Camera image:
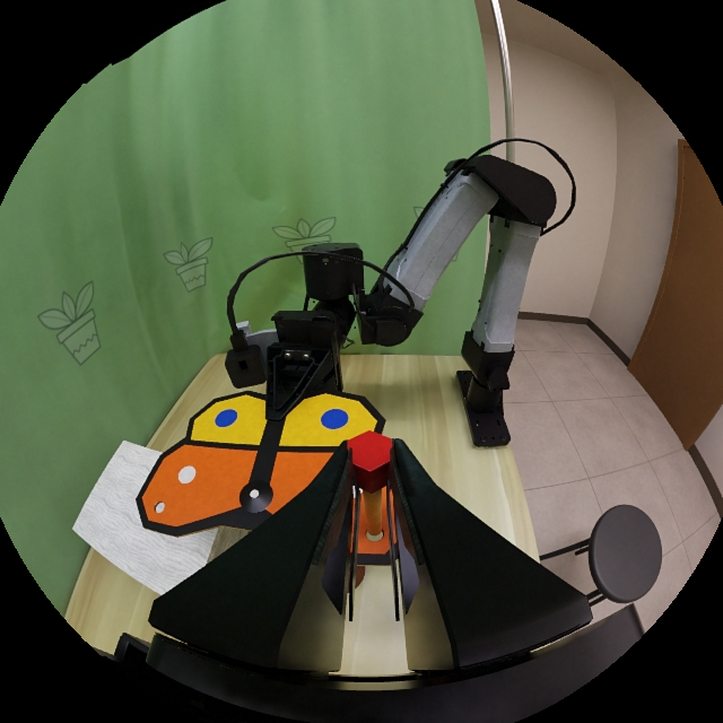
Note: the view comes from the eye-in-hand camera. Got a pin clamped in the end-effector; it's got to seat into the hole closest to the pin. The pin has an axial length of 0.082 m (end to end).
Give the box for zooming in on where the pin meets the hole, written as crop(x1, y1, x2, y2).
crop(330, 480, 450, 600)
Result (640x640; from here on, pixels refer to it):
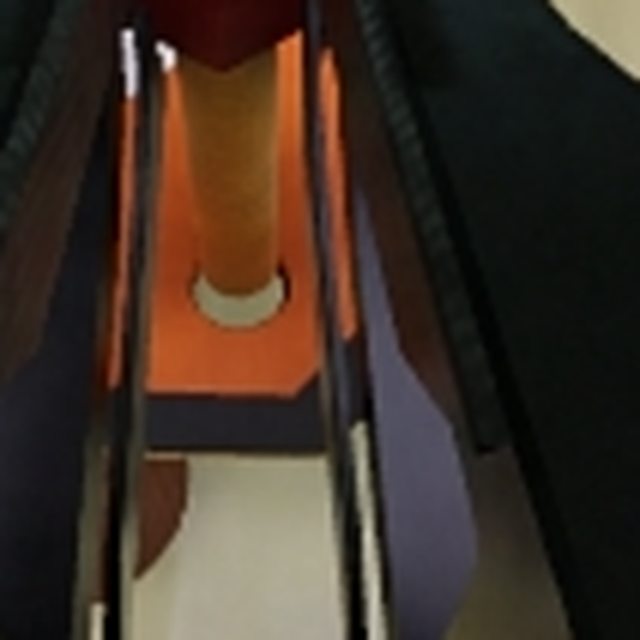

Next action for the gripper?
Shift the pin 1.7 mm towards the camera. Then push it straight in.

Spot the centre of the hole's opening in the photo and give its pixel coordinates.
[238, 286]

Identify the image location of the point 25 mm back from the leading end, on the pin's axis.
[234, 185]

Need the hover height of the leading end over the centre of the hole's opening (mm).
1.3

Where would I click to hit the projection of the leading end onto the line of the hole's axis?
[238, 282]

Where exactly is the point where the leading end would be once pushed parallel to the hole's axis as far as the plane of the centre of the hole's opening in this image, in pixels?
[239, 272]
